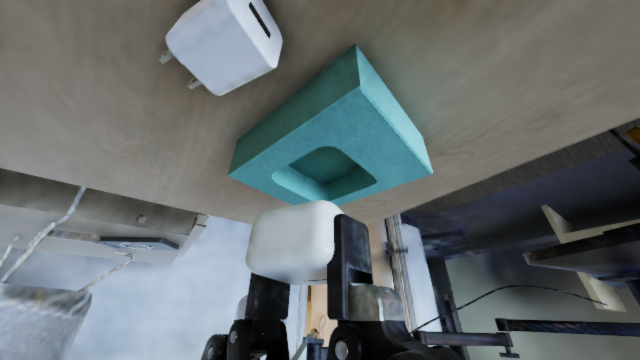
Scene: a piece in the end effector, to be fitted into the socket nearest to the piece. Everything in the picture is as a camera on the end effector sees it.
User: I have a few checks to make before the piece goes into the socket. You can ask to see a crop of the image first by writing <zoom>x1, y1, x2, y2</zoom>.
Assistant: <zoom>220, 80, 440, 300</zoom>
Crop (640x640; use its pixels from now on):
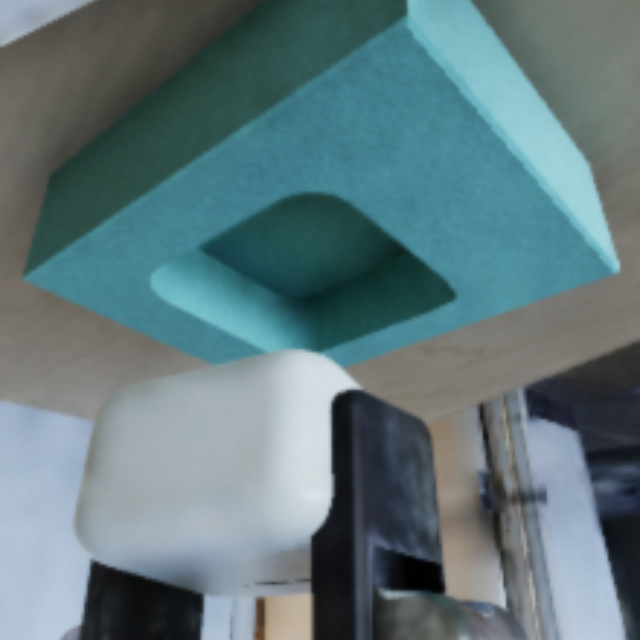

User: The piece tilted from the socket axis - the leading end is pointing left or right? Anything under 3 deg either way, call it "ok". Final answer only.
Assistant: ok

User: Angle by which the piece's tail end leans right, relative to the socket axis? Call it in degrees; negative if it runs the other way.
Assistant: -1

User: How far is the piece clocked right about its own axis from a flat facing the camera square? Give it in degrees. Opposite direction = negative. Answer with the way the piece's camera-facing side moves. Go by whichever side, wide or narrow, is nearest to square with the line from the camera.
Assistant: -32

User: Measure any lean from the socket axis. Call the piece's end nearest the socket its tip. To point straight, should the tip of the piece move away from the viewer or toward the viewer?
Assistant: toward

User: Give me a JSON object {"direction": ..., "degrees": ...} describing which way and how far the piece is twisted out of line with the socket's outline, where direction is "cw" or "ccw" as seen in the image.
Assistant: {"direction": "cw", "degrees": 13}

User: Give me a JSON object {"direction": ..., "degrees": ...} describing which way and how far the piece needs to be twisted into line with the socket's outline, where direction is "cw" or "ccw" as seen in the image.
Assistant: {"direction": "ccw", "degrees": 13}

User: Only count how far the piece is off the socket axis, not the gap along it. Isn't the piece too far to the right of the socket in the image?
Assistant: No

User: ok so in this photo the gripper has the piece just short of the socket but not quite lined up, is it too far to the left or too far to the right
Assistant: too far to the left
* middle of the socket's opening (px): (301, 290)
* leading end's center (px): (262, 407)
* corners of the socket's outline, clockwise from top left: (131, 283), (318, 177), (468, 297), (290, 363)
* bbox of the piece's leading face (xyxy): [102, 333, 407, 458]
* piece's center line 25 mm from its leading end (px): (254, 552)
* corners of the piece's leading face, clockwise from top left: (102, 384), (312, 333), (407, 428), (228, 458)
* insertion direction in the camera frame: [0.02, -0.85, 0.53]
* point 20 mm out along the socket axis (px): (300, 379)
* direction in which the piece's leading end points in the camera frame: [0.03, -0.83, 0.56]
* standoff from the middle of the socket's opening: 26.7 mm
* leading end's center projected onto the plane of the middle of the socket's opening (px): (267, 283)
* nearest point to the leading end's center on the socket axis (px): (300, 413)
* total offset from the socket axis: 7.3 mm
